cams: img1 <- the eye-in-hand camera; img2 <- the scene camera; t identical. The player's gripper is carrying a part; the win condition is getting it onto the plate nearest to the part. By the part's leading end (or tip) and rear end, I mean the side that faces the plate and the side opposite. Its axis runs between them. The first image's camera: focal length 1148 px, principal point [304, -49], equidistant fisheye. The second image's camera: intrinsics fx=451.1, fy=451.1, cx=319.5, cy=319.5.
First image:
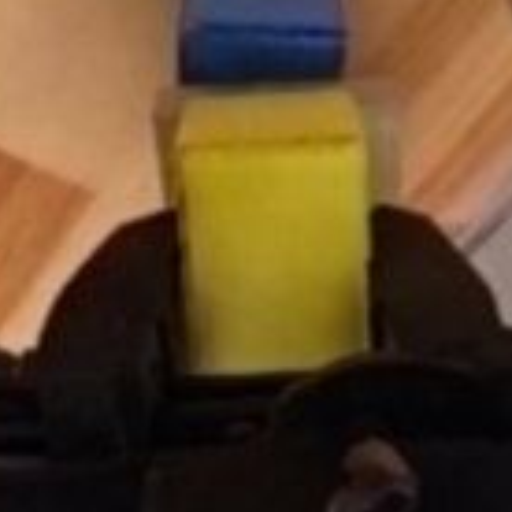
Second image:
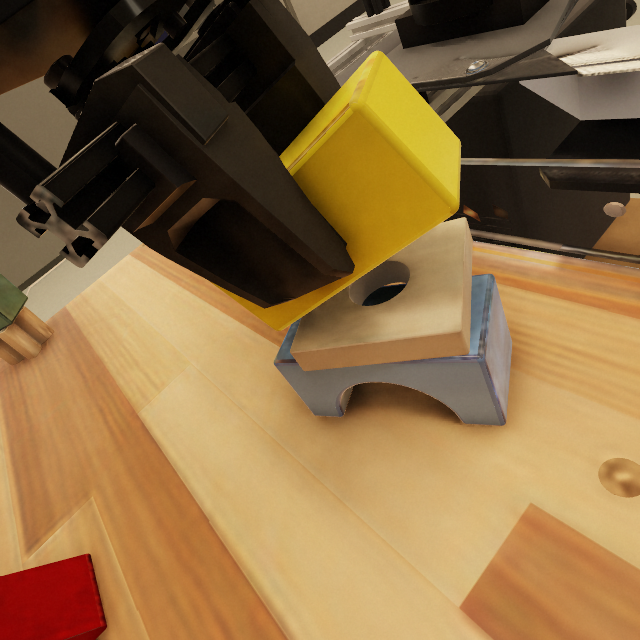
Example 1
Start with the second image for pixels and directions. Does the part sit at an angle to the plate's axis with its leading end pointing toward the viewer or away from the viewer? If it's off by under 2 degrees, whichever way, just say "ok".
Toward
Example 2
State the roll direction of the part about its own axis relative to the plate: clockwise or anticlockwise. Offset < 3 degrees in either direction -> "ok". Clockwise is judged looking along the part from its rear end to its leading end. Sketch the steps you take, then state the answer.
Across its leading end, its midline runs from [291, 300] to [463, 173]
Matched to the plate, that would run from [291, 299] to [463, 174]
So it's rolled about 1° anticlockwise
Answer: ok
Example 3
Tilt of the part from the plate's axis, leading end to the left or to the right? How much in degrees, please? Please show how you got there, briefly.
Leading end at [362, 248]
10 mm back along its center line: [334, 222]
If it were straight, that would be at [347, 216]
The difference has a component of 14.8 px to the left
At about 4.15 px/mm, that's 14.8 / 4.15 = 3.6 mm
Its rear end leans asin(3.6 / 10) = 21° that way, so its leading end points to the right
Answer: 21 degrees right
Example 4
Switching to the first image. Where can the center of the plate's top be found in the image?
[282, 208]
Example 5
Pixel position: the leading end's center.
[279, 258]
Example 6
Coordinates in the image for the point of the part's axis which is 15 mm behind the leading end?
[279, 294]
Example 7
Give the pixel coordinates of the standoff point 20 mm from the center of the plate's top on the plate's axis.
[284, 288]
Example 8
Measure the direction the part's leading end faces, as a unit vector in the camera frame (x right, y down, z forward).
[-0.02, -0.13, 0.99]
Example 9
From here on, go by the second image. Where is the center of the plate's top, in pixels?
[379, 282]
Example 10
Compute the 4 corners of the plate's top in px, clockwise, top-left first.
[323, 250], [466, 215], [463, 330], [286, 353]
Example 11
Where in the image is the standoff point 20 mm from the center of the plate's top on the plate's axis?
[350, 223]
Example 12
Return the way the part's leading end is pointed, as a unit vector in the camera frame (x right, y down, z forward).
[0.74, 0.57, 0.37]
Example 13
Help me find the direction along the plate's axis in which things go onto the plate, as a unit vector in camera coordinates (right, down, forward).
[0.43, 0.68, 0.60]
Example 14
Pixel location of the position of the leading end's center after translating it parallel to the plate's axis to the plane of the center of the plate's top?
[380, 283]
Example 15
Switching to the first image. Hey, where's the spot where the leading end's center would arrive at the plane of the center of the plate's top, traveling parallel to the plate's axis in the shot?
[278, 209]
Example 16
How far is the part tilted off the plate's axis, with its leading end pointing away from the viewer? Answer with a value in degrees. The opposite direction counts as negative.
23
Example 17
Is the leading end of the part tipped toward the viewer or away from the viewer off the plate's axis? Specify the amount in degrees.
23 degrees away
